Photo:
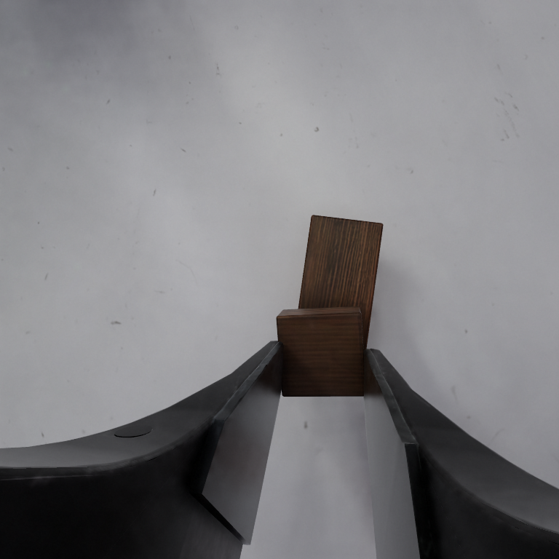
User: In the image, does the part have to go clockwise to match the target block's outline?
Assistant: Yes.
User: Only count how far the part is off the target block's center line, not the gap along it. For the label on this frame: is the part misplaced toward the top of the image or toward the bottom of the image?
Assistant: Bottom
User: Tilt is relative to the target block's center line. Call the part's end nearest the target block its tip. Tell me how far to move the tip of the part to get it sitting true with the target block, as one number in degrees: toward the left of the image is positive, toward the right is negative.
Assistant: 4°
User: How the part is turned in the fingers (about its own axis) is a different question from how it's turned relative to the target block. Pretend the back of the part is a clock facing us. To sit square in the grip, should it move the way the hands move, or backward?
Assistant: It should move the way the hands move, 5°.
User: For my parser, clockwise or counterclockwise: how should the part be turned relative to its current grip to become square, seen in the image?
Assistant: clockwise
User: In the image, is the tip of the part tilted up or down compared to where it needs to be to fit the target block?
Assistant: up
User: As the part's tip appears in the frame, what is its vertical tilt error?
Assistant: Tip tilted up
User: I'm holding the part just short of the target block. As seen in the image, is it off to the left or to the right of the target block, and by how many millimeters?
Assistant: To the left, 6 mm
